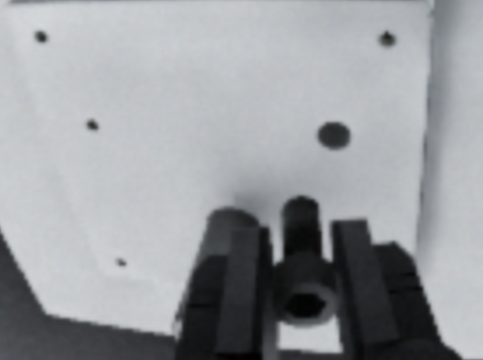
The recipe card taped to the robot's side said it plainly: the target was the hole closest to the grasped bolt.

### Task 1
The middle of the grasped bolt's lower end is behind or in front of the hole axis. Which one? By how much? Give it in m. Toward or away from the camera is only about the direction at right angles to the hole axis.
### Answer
0.003 m in front
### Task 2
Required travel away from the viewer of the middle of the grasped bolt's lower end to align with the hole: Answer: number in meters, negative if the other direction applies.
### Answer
0.003
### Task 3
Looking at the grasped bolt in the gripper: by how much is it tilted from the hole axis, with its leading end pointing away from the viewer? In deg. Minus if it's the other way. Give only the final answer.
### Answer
8
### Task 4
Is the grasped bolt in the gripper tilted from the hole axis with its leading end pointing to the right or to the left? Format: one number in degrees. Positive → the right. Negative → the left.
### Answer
-10
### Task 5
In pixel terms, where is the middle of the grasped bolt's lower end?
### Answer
(300, 209)
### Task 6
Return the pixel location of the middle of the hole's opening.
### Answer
(334, 136)
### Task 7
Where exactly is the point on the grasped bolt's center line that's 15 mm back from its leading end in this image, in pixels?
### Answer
(302, 257)
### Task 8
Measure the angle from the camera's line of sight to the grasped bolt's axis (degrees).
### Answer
39
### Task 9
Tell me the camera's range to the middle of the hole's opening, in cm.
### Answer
16.2 cm
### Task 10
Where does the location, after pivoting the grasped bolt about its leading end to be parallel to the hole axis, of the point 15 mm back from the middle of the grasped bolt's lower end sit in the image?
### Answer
(289, 262)
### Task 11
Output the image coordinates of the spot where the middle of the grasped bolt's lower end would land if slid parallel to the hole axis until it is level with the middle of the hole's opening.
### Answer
(318, 122)
